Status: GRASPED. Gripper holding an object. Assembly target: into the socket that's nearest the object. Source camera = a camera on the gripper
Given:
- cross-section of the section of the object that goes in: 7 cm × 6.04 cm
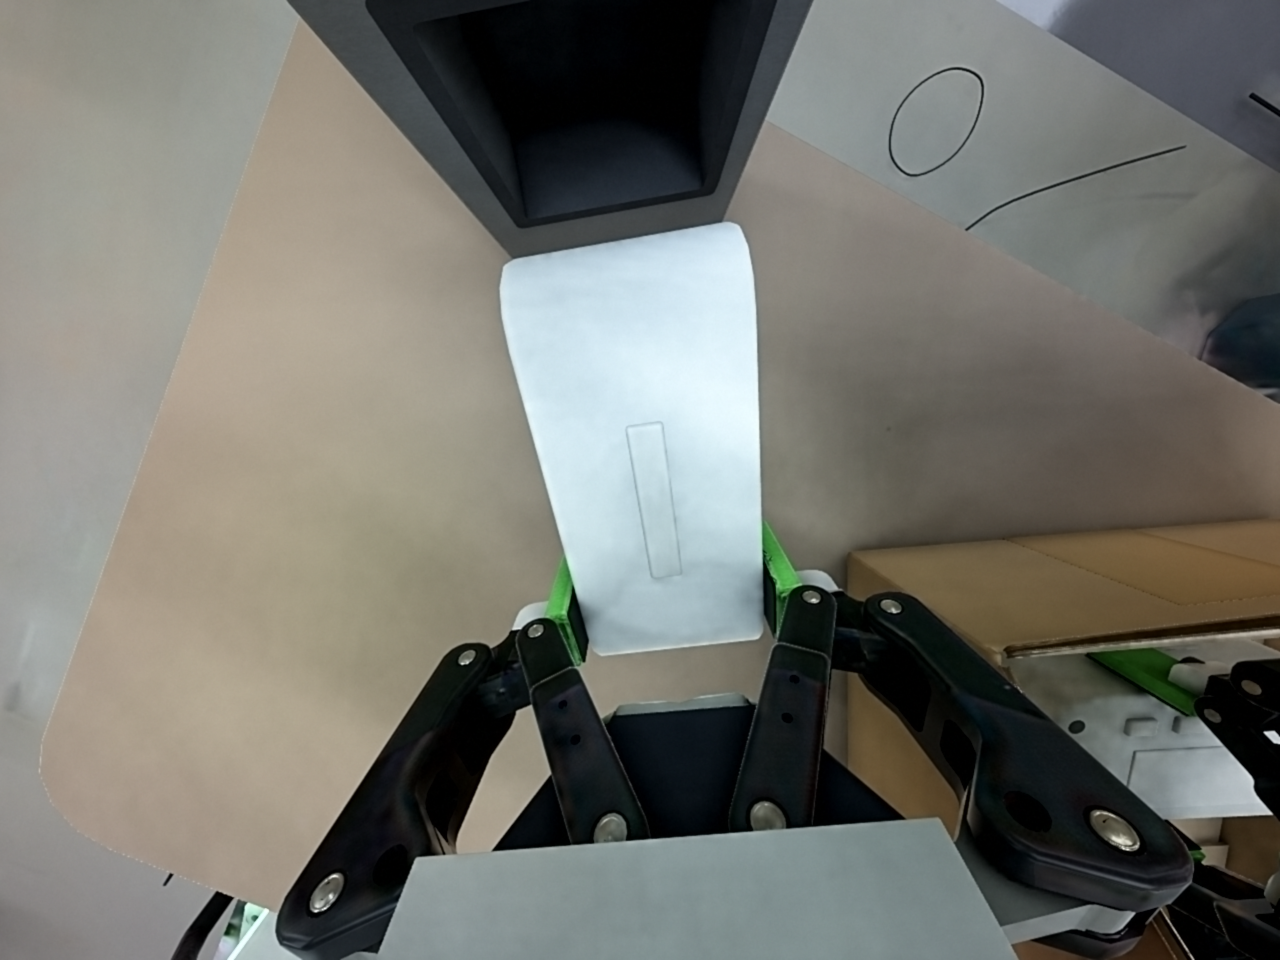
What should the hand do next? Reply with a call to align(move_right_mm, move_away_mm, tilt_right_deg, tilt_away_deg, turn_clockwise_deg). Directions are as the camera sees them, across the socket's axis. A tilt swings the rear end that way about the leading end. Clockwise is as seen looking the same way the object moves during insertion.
align(-0.1, -5.1, 0, -15, 2)

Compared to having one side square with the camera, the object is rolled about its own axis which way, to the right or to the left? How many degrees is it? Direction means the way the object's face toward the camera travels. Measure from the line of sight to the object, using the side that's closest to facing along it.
1.6° left
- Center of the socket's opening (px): (604, 133)
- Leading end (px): (621, 246)
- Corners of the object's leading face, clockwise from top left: (499, 257), (740, 215), (711, 238), (539, 268)
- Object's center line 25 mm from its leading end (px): (634, 335)
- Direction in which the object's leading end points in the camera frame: [-0.15, -0.90, -0.42]
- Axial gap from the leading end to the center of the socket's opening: 26.6 mm
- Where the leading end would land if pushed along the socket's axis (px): (606, 145)
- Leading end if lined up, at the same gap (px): (620, 239)
